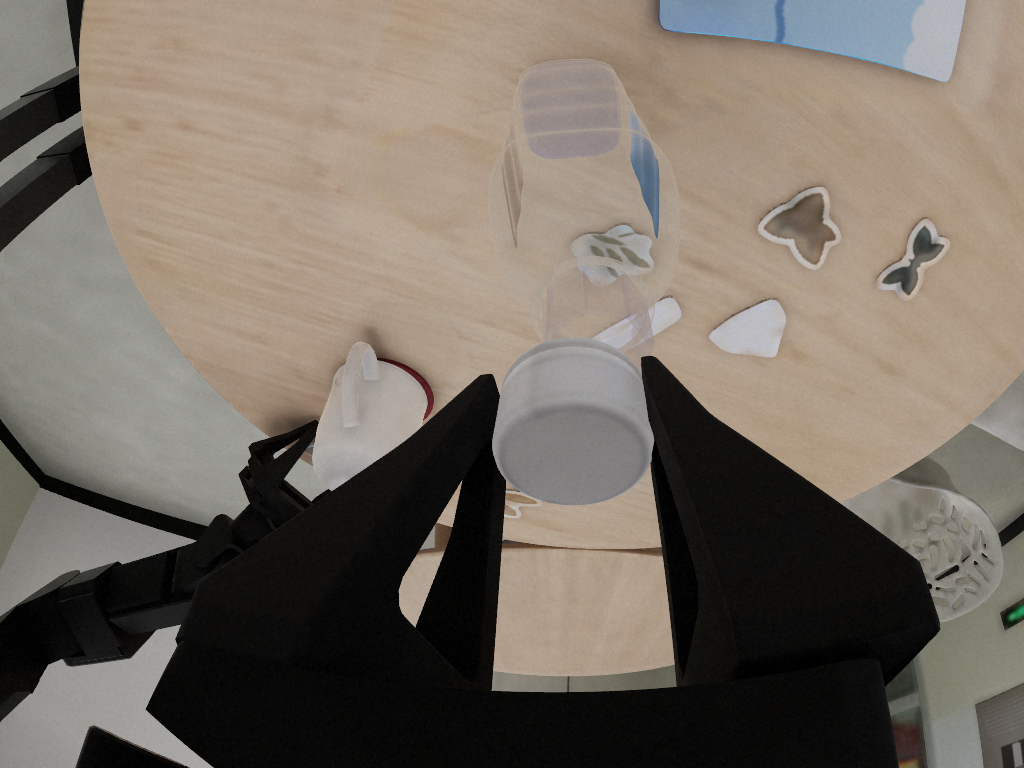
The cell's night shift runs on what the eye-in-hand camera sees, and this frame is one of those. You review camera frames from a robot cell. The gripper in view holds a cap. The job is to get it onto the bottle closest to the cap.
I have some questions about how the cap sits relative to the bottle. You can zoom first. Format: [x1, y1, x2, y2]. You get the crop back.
[450, 260, 700, 510]
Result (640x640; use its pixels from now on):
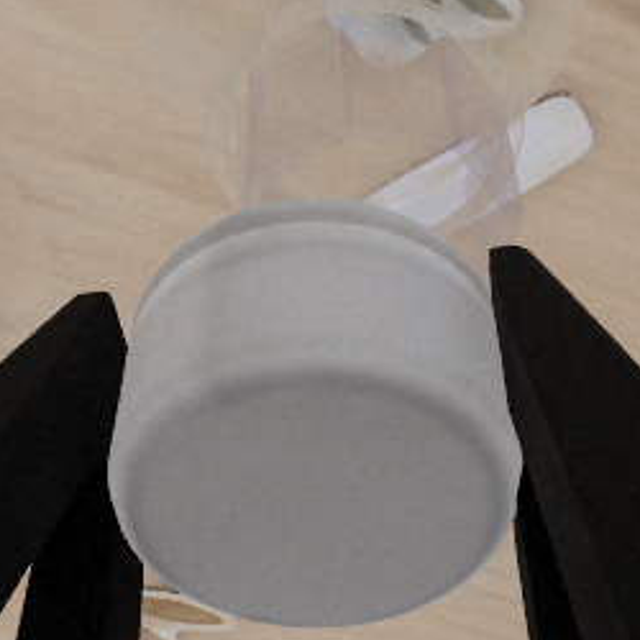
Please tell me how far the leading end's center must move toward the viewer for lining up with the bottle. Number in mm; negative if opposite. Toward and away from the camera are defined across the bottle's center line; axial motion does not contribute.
3.8
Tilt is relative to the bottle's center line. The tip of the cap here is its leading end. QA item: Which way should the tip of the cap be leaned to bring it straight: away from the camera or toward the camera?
The tip should be leaned 7° toward the camera.
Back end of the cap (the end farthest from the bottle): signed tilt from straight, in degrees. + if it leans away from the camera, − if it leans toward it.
-7°
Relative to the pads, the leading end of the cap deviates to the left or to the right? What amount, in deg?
0°
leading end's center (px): (316, 334)
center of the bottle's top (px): (376, 241)
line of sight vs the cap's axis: 40°
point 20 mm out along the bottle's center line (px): (387, 413)
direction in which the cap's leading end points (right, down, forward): [0.09, -0.64, 0.76]
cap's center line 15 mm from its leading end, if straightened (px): (317, 469)
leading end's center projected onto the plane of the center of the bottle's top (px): (314, 274)
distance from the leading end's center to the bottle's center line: 6.9 mm
